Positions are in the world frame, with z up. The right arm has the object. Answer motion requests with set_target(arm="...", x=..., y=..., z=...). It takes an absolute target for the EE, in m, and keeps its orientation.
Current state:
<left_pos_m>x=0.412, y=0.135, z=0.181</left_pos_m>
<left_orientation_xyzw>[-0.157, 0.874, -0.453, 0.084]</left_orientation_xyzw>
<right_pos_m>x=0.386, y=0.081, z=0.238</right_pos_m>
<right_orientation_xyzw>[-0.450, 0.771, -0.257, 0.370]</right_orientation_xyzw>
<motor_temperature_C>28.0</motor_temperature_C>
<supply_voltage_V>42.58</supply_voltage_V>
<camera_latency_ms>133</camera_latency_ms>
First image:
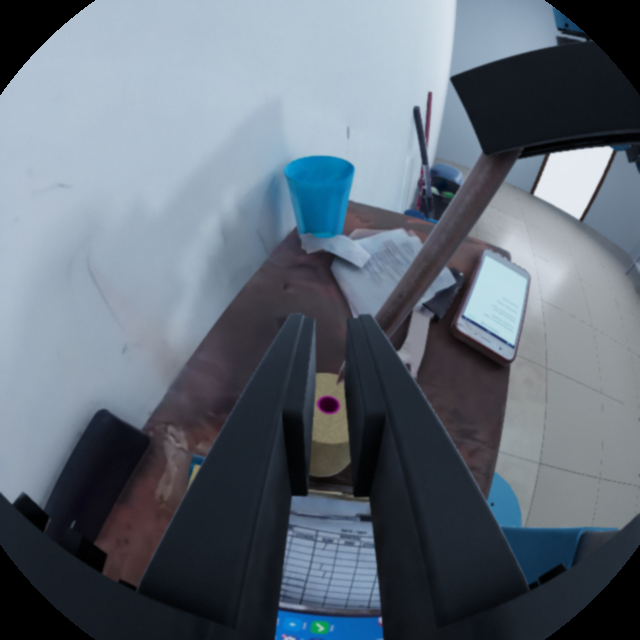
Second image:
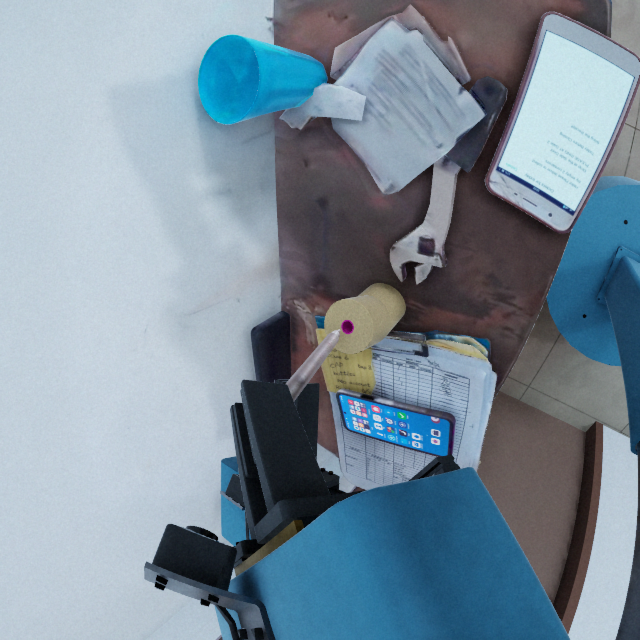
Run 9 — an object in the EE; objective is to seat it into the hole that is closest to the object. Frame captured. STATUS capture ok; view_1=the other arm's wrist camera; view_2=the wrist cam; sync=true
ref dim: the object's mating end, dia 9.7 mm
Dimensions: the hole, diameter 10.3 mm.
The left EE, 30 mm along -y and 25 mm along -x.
set_target(arm="left", x=0.387, y=0.105, z=0.181)

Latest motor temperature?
28.0 C
